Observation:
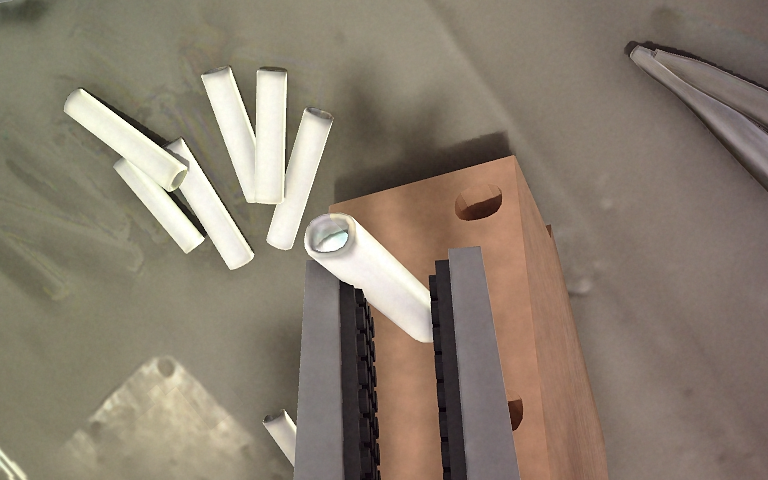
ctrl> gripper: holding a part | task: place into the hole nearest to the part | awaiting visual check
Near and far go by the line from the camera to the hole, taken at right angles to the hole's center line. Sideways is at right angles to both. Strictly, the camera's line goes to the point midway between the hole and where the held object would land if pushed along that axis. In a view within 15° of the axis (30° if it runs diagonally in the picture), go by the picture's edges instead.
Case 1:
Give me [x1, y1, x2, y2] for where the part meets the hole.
[250, 90, 640, 480]
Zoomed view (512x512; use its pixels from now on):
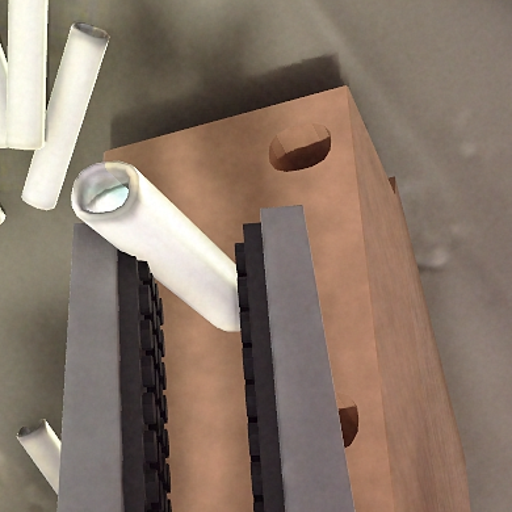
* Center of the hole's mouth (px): (320,423)
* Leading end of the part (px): (239,308)
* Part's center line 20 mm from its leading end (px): (180,256)
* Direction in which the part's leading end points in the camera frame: [0.37, 0.37, 0.85]
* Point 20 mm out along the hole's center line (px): (274,353)

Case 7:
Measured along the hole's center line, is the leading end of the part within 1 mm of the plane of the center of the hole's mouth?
No
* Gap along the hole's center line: 27 mm
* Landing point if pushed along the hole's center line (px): (304,405)

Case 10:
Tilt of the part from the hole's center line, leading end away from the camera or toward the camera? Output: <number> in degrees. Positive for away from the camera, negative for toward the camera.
13

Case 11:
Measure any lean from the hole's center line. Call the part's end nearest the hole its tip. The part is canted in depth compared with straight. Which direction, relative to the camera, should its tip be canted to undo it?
Toward the camera

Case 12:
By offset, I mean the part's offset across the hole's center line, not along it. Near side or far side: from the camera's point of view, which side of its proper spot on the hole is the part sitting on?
Far side

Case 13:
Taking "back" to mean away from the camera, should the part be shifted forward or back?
forward
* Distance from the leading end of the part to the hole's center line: 4 mm
